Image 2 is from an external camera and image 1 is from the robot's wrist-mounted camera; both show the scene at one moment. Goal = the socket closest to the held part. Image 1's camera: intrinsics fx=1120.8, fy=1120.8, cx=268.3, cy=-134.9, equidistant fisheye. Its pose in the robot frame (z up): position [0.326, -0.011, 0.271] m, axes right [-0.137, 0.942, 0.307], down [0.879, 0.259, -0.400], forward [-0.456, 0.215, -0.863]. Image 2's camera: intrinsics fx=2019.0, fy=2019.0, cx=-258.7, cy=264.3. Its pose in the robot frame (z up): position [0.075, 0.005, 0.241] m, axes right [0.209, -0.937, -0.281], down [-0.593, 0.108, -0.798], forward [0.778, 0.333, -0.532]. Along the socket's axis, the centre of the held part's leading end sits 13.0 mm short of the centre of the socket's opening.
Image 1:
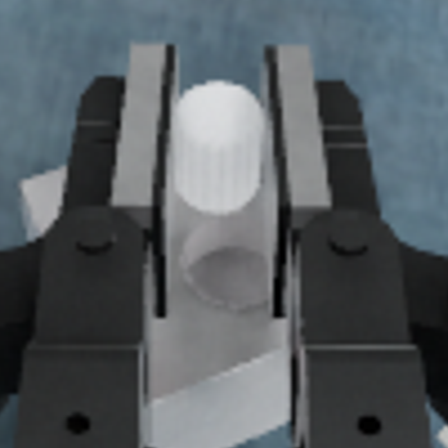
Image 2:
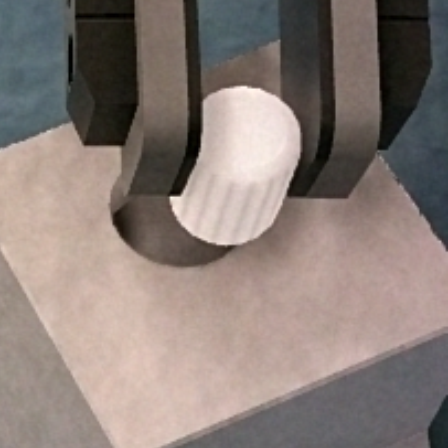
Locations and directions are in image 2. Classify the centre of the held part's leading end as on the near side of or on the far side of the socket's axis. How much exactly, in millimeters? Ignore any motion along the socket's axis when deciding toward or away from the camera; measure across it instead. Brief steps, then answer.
Image 2: leading end at x=222, y=201, socket at x=178, y=207
Image 1: leading end at x=216, y=184, socket at x=235, y=260
Let g be the gap along the axis, d the offset away from image 2's camera, and s the offset to the right in image 2
s ≈ 5.1 mm
In image 2 it looks 2.1 mm out along the axis: 0.53 g + 0.85 d - 0.01 s = 2.1
In image 1 it looks 12.3 mm out along the axis: 0.5 g - 0.84 d + 0.19 s = 12.3
Solving: g = 13.1 mm, d = -5.7 mm
Answer: Near side, 5.7 mm
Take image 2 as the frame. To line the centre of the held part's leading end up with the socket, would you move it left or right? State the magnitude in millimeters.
Left, 5.1 mm
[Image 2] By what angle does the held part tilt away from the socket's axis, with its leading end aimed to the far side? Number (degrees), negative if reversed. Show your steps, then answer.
If it were straight, the held part would be seen about 33° from end-on
It's seen about 28° from end-on
Its rear end leans 33 - 28 = 5° to the near side, so its leading end points to the far side
Answer: 5
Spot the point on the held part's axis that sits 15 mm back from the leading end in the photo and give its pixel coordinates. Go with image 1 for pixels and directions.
x=218, y=123
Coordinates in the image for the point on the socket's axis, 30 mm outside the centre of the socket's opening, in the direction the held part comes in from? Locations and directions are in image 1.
x=241, y=159
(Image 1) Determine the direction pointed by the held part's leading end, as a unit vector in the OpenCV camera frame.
[-0.05, 0.82, 0.57]
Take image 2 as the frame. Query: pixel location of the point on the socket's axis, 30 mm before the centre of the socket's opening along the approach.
x=210, y=79
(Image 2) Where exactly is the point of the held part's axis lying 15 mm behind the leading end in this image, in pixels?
x=241, y=144
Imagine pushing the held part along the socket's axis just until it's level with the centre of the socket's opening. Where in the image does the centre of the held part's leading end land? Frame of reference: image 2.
x=207, y=252
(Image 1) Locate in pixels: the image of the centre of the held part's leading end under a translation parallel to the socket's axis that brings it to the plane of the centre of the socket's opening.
x=215, y=226
